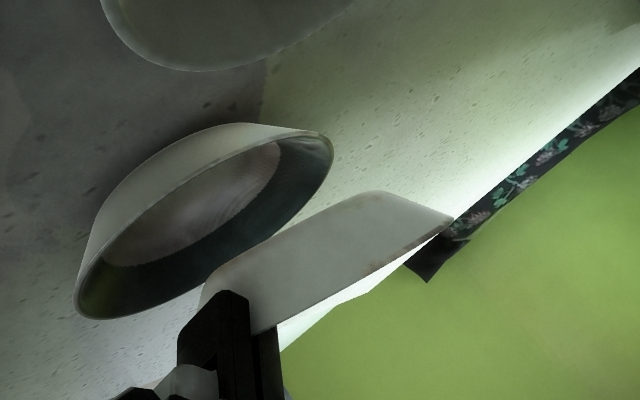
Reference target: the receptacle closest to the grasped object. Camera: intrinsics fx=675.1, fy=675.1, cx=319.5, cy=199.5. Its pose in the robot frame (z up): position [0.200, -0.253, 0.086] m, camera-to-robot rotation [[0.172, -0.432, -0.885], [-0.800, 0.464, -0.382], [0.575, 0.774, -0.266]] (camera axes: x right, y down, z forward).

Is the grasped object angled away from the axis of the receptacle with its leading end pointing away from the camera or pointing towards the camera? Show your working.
If it were straight, the grasped object would be seen about 75° from end-on
It's seen about 88° from end-on
Its back end leans 88 - 75 = 13° away from the camera, so its leading end points towards the camera
Final answer: Towards
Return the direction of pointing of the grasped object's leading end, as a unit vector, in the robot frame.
[0.26, -0.05, -0.96]
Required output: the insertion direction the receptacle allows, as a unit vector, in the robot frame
[0.00, 0.00, -1.00]
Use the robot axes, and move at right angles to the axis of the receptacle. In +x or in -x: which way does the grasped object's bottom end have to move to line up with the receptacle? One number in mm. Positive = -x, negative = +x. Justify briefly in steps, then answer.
Move right ≈ -18.9 mm, along [0.29, -0.96, 0.00]
Move away from the camera ≈ 0.7 mm, along [-0.96, -0.29, 0.00]
x: -18.9 × 0.29 + 0.7 × -0.96 = -6.2 mm
Final answer: 6.2
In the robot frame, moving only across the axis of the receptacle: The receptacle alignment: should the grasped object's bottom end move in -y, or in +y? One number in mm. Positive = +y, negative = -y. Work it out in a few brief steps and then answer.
Move right ≈ -18.9 mm, along [0.29, -0.96, 0.00]
Move away from the camera ≈ 0.7 mm, along [-0.96, -0.29, 0.00]
y: -18.9 × -0.96 + 0.7 × -0.29 = 17.9 mm
Final answer: 17.9
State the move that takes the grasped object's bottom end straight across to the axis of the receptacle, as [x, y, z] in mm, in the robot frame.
[-6.2, 17.8, 0.0]
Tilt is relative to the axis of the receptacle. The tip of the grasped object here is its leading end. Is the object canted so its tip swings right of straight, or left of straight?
Right
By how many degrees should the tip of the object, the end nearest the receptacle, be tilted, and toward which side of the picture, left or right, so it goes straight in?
7° to the left
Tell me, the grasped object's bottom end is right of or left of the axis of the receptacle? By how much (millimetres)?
Right, 18.9 mm
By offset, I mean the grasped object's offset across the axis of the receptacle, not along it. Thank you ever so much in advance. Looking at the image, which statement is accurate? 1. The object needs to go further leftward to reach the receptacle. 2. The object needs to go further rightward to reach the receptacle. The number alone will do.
1
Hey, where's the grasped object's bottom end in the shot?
[290, 230]
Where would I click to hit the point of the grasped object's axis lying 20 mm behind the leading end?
[321, 288]
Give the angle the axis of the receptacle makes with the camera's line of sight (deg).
72°
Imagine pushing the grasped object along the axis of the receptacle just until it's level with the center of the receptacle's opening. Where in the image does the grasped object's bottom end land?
[265, 195]
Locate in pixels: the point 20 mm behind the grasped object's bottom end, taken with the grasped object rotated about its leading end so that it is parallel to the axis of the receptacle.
[328, 283]
